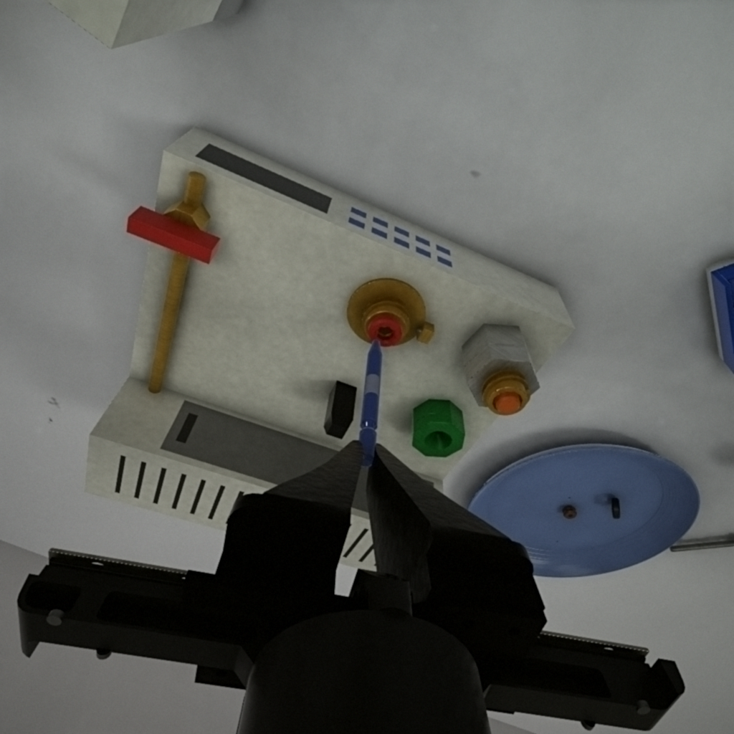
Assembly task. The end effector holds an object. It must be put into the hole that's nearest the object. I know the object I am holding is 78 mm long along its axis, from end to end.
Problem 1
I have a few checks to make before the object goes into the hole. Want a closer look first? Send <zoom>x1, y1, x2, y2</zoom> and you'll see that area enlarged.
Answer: <zoom>330, 290, 430, 390</zoom>
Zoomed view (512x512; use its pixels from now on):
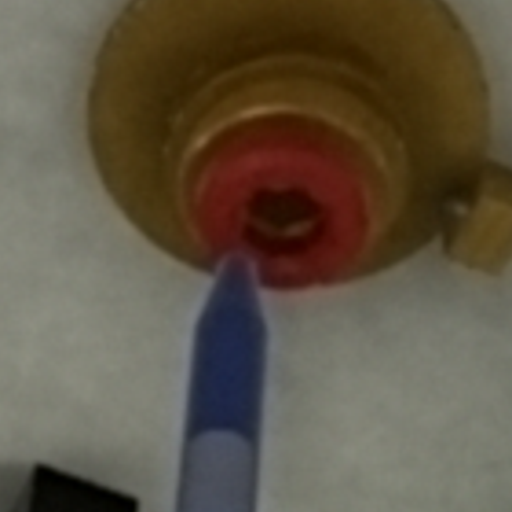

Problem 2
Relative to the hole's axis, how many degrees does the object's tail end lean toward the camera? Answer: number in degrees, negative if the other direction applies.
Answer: -4.0

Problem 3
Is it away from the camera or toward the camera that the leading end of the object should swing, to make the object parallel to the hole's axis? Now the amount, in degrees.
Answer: away, 4.0°

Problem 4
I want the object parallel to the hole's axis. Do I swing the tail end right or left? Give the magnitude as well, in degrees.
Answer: right, 0.4°

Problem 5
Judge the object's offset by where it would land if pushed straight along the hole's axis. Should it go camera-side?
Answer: Yes.

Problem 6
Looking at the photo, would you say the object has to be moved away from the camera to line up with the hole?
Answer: No
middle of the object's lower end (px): [237, 264]
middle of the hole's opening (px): [281, 228]
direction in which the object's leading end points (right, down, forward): [0.07, -0.68, 0.73]
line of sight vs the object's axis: 40.4°
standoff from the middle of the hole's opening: 2 mm
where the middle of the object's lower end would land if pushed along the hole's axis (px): [238, 251]
